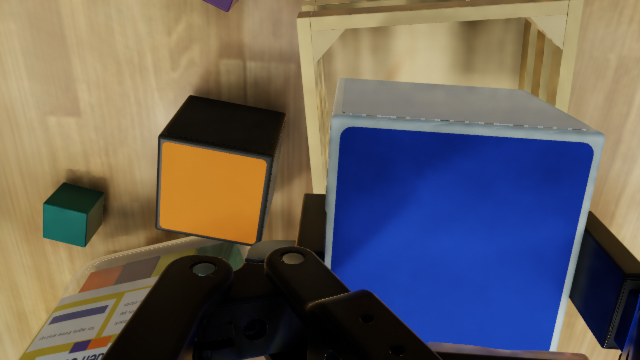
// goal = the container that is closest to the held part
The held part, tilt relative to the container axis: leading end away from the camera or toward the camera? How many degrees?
Away, 10°
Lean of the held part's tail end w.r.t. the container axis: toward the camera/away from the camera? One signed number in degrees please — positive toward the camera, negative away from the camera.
10
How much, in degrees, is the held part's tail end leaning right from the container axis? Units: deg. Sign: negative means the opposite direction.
3
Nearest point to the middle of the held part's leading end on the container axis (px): (439, 215)
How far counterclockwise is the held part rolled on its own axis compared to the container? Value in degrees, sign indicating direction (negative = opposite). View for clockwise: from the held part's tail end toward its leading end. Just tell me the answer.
-7
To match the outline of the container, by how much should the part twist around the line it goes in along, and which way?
Anticlockwise, 7°.
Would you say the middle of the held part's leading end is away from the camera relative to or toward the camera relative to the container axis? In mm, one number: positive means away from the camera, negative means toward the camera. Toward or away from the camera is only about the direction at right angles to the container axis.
-22
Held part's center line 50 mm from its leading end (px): (439, 220)
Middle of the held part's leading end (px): (420, 171)
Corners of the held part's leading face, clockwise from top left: (338, 76), (525, 89), (495, 258), (326, 245)
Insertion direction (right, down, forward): [0.06, -0.49, 0.87]
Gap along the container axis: 24 mm
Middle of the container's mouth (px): (432, 186)
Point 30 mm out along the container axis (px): (441, 223)
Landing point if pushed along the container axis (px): (415, 145)
